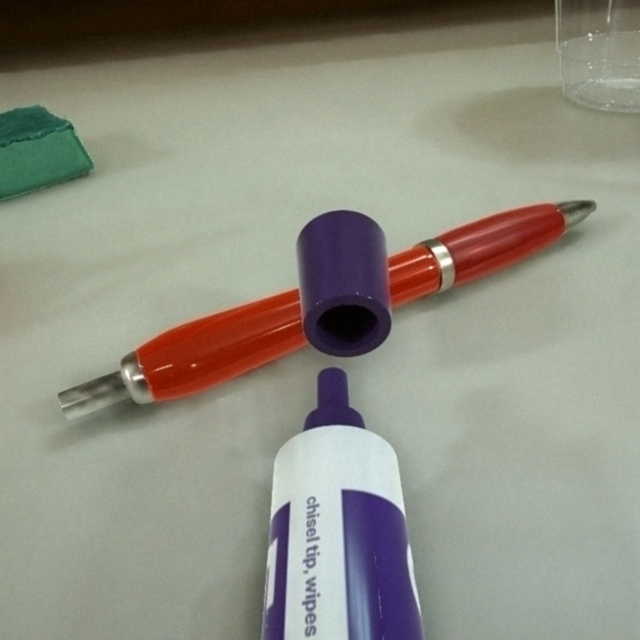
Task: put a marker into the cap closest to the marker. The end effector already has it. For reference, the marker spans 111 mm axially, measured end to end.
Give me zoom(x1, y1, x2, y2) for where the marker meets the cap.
zoom(150, 210, 510, 570)
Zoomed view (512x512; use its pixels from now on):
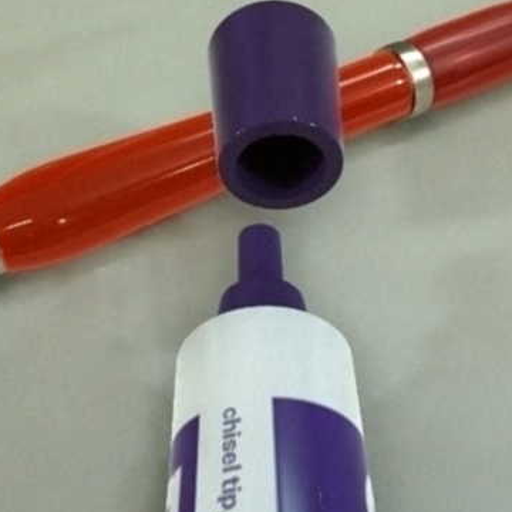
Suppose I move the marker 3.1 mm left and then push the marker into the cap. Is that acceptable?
No. That move goes the wrong way. Swing the marker's back end 6° away from the camera, pivoting on its leading end. Shift the marker 3.1 mm right. Then guide it straight in.
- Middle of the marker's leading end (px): (258, 227)
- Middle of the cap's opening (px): (280, 168)
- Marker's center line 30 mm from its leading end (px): (268, 467)
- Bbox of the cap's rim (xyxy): [235, 134, 326, 199]
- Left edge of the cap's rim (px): (235, 171)
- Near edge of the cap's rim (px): (279, 134)
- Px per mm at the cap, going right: 8.1
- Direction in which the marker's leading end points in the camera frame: [-0.01, -0.61, 0.79]
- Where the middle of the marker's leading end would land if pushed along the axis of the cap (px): (256, 180)
